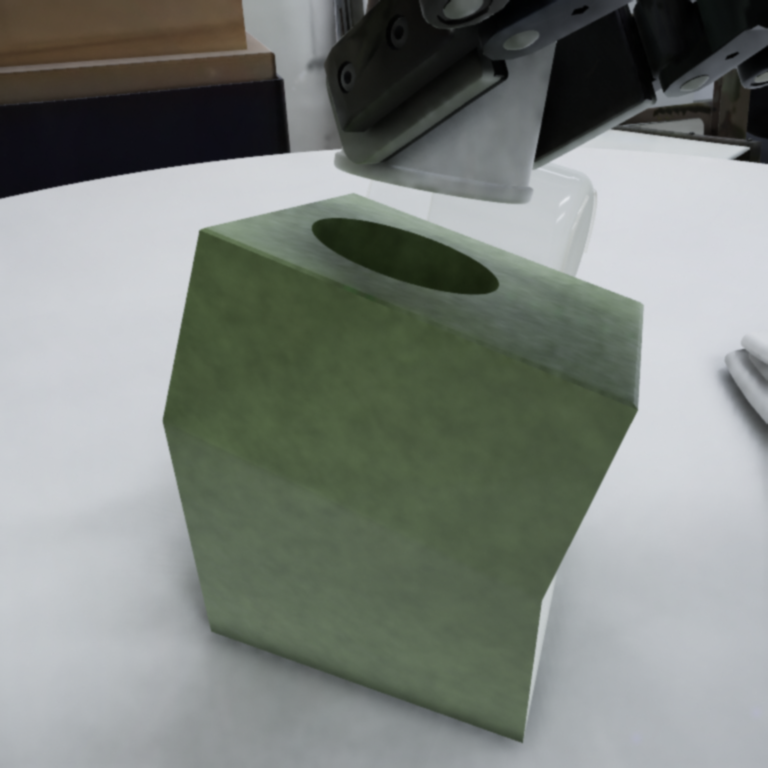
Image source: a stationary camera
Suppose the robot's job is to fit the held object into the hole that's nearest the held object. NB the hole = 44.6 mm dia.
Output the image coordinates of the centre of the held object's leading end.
(430, 186)
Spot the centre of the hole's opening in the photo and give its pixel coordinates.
(406, 253)
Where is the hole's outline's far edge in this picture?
(413, 232)
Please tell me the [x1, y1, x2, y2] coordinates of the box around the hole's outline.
[312, 218, 498, 294]
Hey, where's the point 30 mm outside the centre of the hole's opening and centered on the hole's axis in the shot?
(448, 120)
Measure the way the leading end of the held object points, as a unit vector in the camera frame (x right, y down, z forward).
[-0.19, 0.92, 0.33]
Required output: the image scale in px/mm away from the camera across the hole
1.1
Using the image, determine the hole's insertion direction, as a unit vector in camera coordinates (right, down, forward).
[-0.29, 0.87, 0.41]
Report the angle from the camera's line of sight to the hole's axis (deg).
76
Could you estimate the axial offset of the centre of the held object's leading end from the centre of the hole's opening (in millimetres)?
15.9
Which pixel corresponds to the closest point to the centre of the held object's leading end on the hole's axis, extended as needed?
(428, 185)
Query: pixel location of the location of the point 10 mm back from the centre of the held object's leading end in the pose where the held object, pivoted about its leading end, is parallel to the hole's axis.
(445, 141)
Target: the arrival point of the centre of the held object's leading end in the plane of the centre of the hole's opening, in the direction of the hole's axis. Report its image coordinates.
(409, 254)
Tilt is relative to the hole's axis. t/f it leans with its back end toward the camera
false
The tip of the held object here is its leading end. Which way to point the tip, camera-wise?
Away from the camera.
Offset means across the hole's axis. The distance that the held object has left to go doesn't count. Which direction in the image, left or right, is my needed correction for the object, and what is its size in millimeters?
Left, 0.6 mm
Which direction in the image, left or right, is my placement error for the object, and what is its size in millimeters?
Right, 0.6 mm
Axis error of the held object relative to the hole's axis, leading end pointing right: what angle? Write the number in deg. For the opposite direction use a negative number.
6
